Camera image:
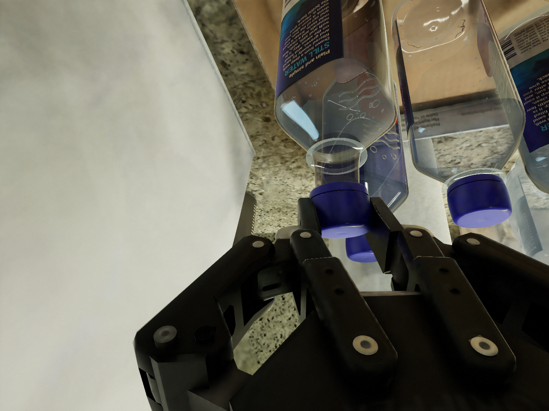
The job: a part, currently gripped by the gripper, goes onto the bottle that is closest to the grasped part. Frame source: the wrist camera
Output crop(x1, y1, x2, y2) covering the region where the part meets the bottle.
crop(280, 130, 390, 240)
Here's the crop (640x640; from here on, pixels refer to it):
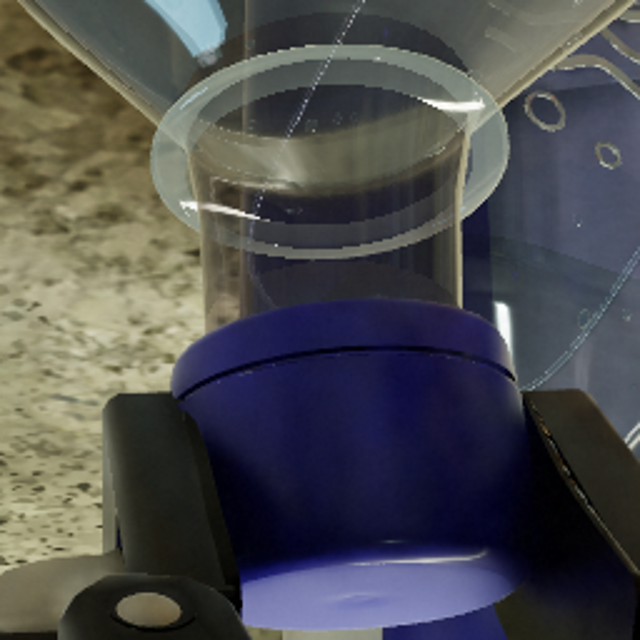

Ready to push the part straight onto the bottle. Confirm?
No. Tilt the part's rear end 3° left and 10° to the near side, pivoting on its leading end. Shift the part 3 mm to the far side. Then slide it straight on.

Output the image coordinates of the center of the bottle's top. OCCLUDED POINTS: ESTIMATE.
[331, 329]

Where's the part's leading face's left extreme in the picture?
[169, 371]

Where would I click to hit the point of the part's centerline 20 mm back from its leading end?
[355, 578]

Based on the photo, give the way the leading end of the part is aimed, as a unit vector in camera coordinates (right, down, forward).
[-0.02, -0.95, 0.31]

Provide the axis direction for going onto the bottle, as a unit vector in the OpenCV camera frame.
[0.06, -0.89, 0.45]

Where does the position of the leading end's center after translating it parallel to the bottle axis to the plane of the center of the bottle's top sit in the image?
[334, 313]
